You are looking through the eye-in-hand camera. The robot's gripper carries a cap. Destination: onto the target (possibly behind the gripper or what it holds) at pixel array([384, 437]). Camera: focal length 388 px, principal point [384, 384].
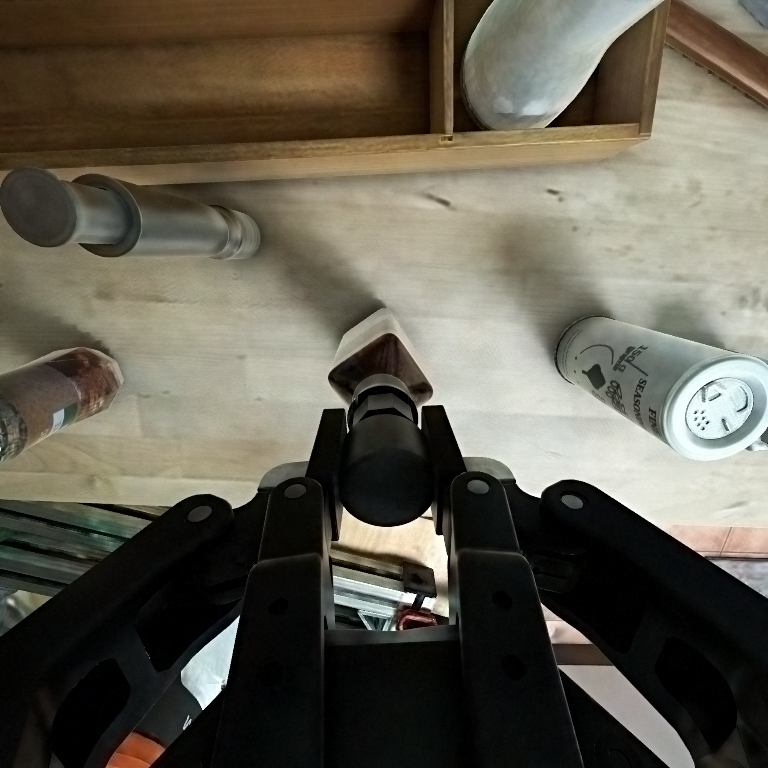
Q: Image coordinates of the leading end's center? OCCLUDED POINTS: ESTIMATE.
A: [385, 451]
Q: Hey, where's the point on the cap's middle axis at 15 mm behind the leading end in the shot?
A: [386, 483]
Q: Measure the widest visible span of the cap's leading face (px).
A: 86 px
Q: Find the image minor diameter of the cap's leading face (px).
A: 71 px
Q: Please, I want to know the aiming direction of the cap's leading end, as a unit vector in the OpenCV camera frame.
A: [-0.02, -0.44, 0.90]
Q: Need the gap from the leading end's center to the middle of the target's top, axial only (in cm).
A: 1.01 cm
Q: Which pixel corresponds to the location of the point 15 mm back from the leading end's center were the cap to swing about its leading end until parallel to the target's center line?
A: [386, 477]
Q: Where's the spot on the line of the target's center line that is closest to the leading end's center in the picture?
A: [384, 451]
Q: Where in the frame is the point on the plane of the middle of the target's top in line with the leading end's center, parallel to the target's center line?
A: [384, 436]
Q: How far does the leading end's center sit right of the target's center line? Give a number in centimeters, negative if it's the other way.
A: 0.02
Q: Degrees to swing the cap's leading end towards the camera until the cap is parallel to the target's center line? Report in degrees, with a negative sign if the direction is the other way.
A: -7
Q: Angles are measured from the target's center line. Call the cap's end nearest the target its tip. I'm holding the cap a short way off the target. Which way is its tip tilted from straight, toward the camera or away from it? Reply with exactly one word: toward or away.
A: toward
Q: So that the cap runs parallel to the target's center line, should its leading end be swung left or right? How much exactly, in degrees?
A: left, 1 degree
